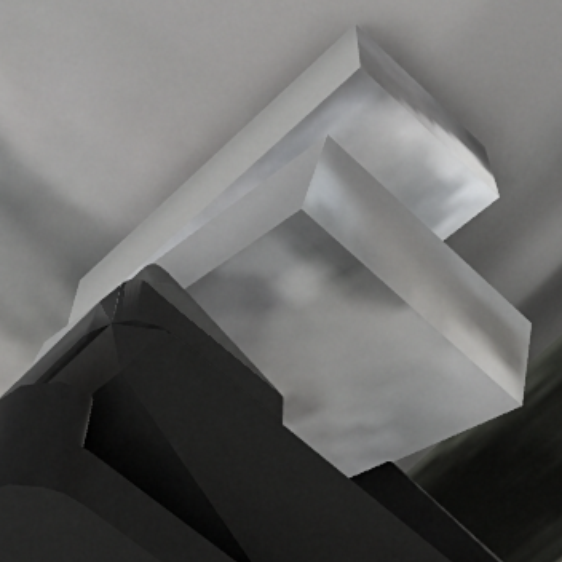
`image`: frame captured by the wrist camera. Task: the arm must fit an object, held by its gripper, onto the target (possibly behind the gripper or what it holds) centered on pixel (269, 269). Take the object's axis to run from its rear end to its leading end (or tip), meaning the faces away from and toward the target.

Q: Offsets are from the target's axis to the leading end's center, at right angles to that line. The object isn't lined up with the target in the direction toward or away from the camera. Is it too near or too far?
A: Too far

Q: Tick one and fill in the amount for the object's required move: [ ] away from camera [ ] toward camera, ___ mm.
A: Toward camera, 1.7 mm

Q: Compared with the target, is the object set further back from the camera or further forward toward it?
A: Further back

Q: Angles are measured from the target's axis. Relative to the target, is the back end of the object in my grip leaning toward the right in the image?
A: No

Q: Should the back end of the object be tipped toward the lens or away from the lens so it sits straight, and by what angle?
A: Toward the lens, 9°
